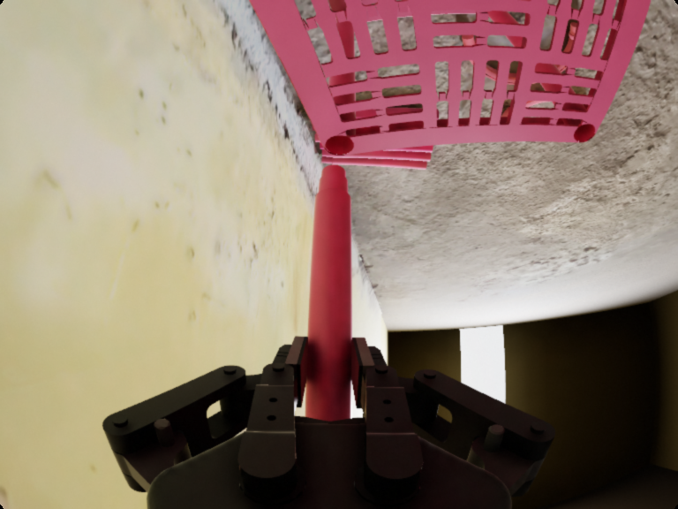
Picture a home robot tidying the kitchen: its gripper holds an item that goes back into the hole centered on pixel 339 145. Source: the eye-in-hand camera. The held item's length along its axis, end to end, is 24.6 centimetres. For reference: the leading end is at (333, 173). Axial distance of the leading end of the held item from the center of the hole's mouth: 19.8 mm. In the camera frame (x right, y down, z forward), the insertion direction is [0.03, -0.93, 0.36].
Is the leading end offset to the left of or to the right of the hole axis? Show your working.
Leading end at (333, 173), hole at (339, 145)
Gap along the axis ≈ 19.8 mm
Pushed straight in, it lands at (334, 153)
Its miss has a component of 4.7 px to the left
Scale that way ≈ 1.32 px/mm
Offset = 4.7 / 1.32 = 3.6 mm
So: left

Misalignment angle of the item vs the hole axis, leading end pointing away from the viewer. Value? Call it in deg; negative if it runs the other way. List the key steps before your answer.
If it were straight, the item would be seen about 53° from end-on
It's seen about 48° from end-on
Its tail end leans 53 - 48 = 5° toward the viewer, so its leading end points away from the viewer
So: 5

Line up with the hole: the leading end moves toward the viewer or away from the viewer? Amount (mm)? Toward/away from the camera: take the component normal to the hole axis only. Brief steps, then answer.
Leading end at (333, 173), hole at (339, 145)
Gap along the axis ≈ 19.8 mm
Pushed straight in, it lands at (334, 153)
Its miss has a component of 8.2 px away from the viewer
Scale that way ≈ 0.86 px/mm
Offset = 8.2 / 0.86 = 9.5 mm
So: toward, 9.5 mm

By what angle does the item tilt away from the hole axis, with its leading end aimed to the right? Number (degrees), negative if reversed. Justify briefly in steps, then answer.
Leading end at (333, 173)
50 mm back along its center line: (332, 231)
If it were straight, that would be at (331, 234)
The difference has a component of 1.1 px to the right
At about 1.54 px/mm, that's 1.1 / 1.54 = 0.7 mm
Its tail end leans asin(0.7 / 50) = 1° that way, so its leading end points to the left
So: -1

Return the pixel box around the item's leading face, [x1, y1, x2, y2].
[321, 164, 345, 181]

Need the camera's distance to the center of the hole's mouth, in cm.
22.2 cm

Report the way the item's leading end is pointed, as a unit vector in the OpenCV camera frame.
[0.01, -0.90, 0.44]

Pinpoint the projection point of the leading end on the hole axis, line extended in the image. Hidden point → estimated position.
(338, 165)
